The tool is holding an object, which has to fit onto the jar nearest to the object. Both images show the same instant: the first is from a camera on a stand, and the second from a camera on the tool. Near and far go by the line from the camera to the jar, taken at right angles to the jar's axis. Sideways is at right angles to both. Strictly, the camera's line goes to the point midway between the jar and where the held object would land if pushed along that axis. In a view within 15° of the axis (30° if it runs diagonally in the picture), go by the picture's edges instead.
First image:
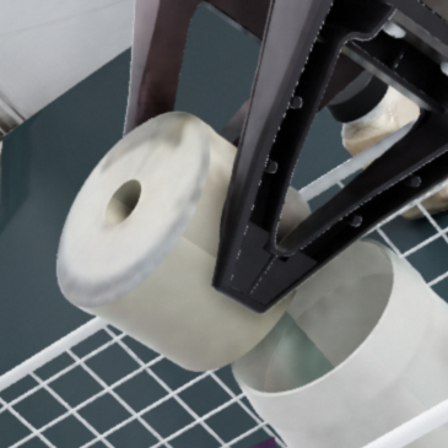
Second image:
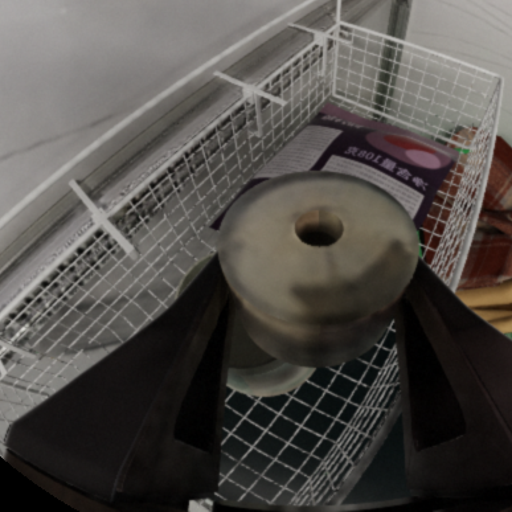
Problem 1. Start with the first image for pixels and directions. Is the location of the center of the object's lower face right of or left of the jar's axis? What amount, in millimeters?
Left, 6.8 mm
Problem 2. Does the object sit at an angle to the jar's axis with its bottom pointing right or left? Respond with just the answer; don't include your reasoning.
Right
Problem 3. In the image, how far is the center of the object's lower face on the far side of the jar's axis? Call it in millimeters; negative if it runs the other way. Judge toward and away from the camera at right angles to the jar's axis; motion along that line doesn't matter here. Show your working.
The first image: bottom at (236, 276), jar at (311, 314)
The second image: bottom at (315, 297), jar at (238, 304)
Let g be the gap along the axis, d the offset away from the first image's camera, and s the offset to the right in the first image
s ≈ -6.8 mm
In the first image it looks 18.8 mm out along the axis: 0.83 g + 0.56 d + 0.01 s = 18.8
In the second image it looks -10.7 mm out along the axis: 0.32 g - 0.69 d - 0.66 s = -10.7
Solving: g = 6.0 mm, d = 24.8 mm
Answer: 24.8
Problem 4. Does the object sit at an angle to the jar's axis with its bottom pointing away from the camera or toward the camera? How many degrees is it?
Away, 2°
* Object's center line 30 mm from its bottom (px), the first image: (143, 215)
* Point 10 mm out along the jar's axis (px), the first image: (286, 287)
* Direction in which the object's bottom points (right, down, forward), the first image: [0.67, 0.47, 0.57]
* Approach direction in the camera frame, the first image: [0.55, 0.63, 0.54]
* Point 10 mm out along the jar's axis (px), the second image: (233, 296)
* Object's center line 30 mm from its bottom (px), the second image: (318, 242)
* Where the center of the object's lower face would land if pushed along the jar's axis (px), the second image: (315, 301)
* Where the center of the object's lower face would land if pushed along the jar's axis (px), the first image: (250, 291)
